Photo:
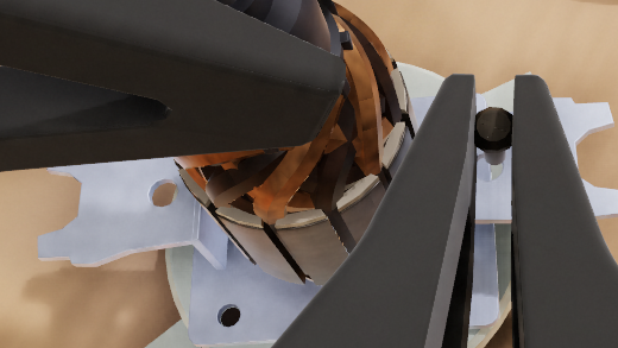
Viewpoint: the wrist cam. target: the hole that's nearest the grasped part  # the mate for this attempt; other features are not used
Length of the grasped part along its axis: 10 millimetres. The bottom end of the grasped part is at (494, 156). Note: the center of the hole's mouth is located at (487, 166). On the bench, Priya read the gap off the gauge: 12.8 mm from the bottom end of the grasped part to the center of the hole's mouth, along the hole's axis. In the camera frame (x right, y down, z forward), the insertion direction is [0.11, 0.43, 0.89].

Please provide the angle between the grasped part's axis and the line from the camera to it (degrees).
21°

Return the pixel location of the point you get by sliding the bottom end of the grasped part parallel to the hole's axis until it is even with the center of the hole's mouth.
(502, 195)

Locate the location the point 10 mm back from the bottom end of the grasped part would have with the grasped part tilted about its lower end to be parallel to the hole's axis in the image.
(488, 120)

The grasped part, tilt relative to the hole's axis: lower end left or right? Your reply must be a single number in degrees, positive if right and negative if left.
-3

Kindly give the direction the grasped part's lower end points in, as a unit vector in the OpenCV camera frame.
[0.06, 0.38, 0.92]

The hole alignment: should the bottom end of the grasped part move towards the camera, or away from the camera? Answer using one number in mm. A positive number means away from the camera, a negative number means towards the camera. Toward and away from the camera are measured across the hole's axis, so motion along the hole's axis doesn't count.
5

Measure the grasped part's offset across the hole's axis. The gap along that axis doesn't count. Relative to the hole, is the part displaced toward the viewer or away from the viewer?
Toward the viewer

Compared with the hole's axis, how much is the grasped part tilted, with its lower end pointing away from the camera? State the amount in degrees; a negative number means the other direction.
4

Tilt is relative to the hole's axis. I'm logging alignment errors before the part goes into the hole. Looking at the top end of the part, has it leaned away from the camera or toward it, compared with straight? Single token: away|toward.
toward

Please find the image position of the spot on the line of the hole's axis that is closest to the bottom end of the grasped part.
(479, 125)

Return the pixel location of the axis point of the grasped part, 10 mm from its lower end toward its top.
(493, 125)

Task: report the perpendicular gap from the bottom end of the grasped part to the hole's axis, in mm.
5 mm
